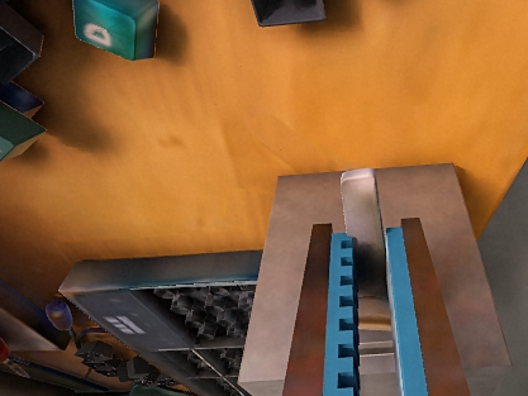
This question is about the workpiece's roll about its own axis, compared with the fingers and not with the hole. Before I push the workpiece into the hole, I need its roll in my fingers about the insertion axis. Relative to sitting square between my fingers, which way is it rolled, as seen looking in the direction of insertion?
Clockwise
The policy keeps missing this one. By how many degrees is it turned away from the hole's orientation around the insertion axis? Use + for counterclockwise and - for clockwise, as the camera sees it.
-5.9°
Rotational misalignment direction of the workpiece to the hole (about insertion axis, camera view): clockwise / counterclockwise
clockwise
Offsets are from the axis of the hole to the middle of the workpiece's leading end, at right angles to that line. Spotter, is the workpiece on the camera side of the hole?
No
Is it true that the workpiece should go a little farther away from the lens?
No
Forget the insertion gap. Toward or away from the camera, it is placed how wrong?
Too far away from the camera
